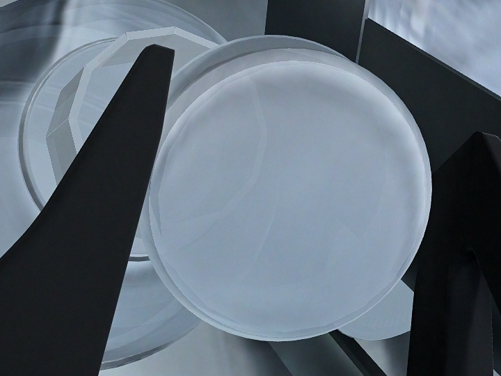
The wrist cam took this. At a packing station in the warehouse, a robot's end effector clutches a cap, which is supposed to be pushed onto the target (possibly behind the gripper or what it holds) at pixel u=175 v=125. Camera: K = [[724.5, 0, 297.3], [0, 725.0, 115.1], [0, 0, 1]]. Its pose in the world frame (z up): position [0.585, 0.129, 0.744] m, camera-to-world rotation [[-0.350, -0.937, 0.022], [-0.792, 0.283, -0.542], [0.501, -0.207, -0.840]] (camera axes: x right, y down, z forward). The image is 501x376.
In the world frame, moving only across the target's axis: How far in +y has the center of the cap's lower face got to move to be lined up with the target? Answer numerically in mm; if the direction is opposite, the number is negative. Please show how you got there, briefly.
Move down in the image ≈ -12.9 mm, along [-1.00, -0.04, 0.00]
Move away from the camera ≈ -4.0 mm, along [0.04, -1.00, 0.00]
y: -12.9 × -0.04 + -4.0 × -1.0 = 4.5 mm
So: 4.5
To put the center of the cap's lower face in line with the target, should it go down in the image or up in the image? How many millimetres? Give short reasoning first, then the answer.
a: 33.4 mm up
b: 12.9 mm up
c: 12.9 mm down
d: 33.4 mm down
Leading end at [271, 170], target at [175, 125]
Gap along the axis ≈ 18.5 mm
Pushed straight on, it lands at [222, 185]
Its miss has a component of 73.5 px down in the image
Scale that way ≈ 5.68 px/mm
Offset = 73.5 / 5.68 = 12.9 mm
So: b
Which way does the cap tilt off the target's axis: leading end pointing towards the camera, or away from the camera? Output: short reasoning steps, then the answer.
Leading end at [271, 170]
20 mm back along its center line: [300, 203]
If it were straight, that would be at [342, 149]
The difference has a component of 50.5 px towards the camera
At about 6.42 px/mm, that's 50.5 / 6.42 = 7.9 mm
Its tail end leans asin(7.9 / 20) = 23° that way, so its leading end points away from the camera
So: away
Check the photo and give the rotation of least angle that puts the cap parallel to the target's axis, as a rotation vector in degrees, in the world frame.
[23, 14, 0]
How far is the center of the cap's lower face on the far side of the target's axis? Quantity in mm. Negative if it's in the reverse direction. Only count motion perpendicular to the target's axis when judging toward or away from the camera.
4.0
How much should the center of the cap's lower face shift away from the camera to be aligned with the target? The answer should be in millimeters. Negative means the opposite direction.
-4.0
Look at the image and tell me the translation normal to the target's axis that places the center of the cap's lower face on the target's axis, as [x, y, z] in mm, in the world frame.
[12.7, 4.5, 0.0]
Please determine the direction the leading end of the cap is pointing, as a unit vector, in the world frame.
[0.23, -0.38, -0.90]
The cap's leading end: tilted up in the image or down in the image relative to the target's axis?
up
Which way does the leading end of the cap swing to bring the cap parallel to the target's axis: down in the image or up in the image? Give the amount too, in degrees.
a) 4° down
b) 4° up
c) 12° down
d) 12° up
c
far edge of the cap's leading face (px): [397, 130]
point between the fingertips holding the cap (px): [316, 116]
